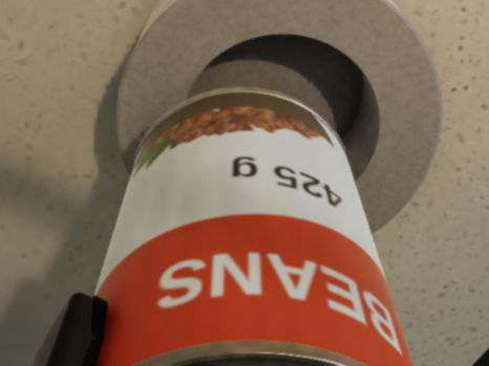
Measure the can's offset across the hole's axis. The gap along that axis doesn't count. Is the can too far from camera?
Yes

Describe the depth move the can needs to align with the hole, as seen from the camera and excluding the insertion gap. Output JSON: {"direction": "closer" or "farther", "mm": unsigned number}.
{"direction": "closer", "mm": 5.6}

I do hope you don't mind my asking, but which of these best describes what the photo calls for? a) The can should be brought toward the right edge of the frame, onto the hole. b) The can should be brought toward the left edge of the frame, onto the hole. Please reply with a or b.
a

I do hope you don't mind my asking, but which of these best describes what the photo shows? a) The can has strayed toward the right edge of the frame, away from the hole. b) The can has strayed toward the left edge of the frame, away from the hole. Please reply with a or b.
b

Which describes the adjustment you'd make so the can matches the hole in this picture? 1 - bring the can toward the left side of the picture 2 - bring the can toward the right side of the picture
2
